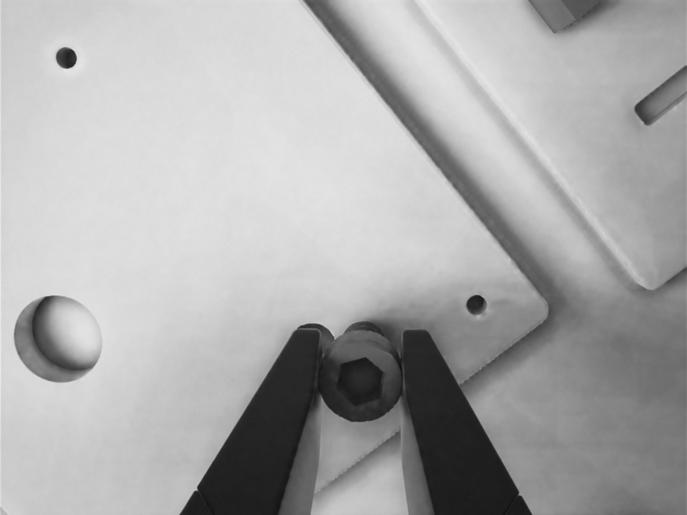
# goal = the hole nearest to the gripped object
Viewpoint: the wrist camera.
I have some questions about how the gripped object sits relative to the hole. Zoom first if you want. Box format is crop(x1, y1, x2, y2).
crop(230, 240, 450, 460)
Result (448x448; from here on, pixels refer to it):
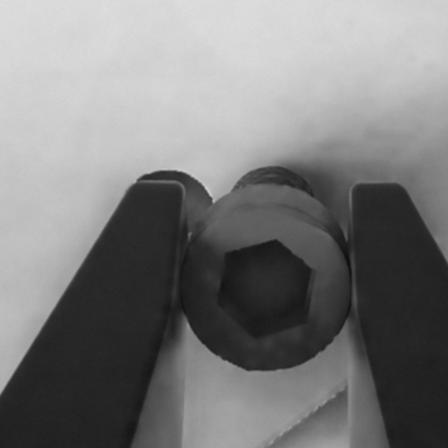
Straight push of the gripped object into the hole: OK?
No. Tilt the gripped object's tail end 3.6° away from the viewer, pivoting on its leading end. Shift the gripped object 9.2 mm to the left and 3.1 mm away from the viewer. Then slide it straight in.
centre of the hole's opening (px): (167, 217)
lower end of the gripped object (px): (271, 209)
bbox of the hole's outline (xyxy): [120, 171, 214, 263]
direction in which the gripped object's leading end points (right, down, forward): [0.04, -0.10, 0.99]
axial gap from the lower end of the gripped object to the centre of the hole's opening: 0.5 mm
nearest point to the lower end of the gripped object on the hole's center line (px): (167, 218)
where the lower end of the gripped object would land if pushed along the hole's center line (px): (271, 207)
